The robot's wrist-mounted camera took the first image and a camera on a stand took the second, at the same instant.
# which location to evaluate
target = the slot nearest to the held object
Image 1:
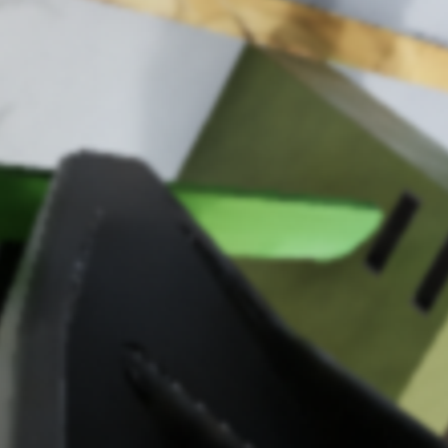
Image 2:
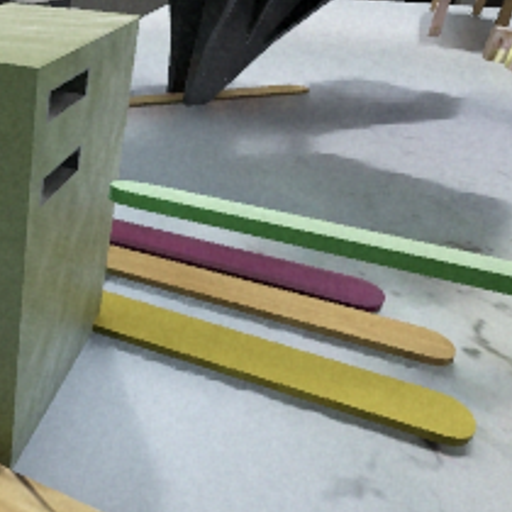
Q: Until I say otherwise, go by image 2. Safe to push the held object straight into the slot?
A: No. Turn the held object 16.3 degrees anticlockwise, as seen from its back end. Then slide it straight in.

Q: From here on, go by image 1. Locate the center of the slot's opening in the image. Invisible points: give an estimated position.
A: (391, 233)

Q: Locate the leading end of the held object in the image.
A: (365, 231)

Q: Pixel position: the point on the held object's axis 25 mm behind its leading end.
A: (269, 224)

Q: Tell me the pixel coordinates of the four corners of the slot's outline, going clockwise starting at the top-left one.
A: (404, 191), (420, 203), (379, 274), (364, 261)

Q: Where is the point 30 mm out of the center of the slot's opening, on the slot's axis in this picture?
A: (278, 227)

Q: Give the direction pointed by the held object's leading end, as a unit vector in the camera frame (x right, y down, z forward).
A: [0.51, 0.07, 0.86]

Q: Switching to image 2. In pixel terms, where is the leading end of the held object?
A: (111, 188)

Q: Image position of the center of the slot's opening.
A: (61, 174)

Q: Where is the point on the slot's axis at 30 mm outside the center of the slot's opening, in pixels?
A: (312, 229)

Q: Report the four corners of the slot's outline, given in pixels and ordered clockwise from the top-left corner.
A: (43, 179), (80, 146), (77, 169), (41, 205)

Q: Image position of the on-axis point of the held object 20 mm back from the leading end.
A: (280, 225)

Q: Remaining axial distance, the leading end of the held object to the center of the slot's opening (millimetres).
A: 6.8 mm

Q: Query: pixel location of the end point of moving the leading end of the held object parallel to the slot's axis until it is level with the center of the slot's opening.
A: (62, 177)

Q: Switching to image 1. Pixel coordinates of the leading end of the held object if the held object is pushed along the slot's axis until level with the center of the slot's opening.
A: (388, 232)
